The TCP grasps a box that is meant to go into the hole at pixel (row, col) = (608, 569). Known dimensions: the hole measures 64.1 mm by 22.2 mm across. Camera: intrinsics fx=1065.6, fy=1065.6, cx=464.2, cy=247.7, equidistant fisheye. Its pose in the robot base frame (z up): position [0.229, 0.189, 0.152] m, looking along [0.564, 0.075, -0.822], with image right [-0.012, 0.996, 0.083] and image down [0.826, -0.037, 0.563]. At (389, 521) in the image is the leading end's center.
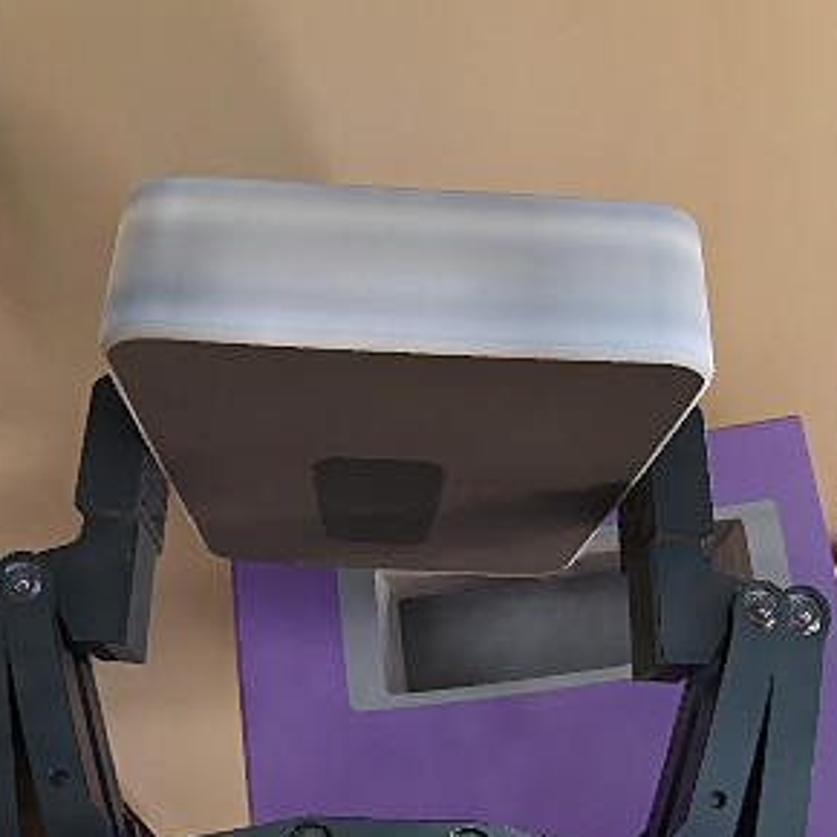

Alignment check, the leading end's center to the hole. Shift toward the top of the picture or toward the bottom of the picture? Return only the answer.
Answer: down

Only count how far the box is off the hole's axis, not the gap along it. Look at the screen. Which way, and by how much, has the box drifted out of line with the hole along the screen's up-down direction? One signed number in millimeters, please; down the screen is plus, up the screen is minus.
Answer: -14.4 mm

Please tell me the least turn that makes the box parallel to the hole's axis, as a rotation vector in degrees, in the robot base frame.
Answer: [4, 2, 8]

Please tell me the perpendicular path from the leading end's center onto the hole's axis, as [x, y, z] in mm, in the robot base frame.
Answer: [5.0, 28.7, 15.9]

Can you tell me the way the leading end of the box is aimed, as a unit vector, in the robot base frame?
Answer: [0.90, -0.04, -0.43]

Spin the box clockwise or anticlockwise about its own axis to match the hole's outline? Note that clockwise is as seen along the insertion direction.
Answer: anticlockwise

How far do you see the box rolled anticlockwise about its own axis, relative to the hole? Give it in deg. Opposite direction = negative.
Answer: -7

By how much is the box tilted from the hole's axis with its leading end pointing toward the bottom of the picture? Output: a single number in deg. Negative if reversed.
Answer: 3

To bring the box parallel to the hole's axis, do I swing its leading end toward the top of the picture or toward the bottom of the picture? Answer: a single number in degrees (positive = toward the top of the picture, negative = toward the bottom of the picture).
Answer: 3

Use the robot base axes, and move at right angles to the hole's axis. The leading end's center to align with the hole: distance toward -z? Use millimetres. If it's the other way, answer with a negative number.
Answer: -15.9

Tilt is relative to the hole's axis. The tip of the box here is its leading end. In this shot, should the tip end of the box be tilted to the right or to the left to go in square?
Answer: It should be tilted to the right.

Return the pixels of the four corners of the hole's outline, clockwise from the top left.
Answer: (373, 568), (742, 516), (766, 640), (386, 695)

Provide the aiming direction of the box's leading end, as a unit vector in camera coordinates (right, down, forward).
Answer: [-0.09, 0.50, 0.86]

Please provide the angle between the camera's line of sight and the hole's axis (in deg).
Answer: 8

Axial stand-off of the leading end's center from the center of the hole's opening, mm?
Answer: Hard to tell from nearly end-on: roughly 0 to 16 mm. A side view would settle it.

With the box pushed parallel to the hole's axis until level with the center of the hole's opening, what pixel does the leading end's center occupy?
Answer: (393, 528)
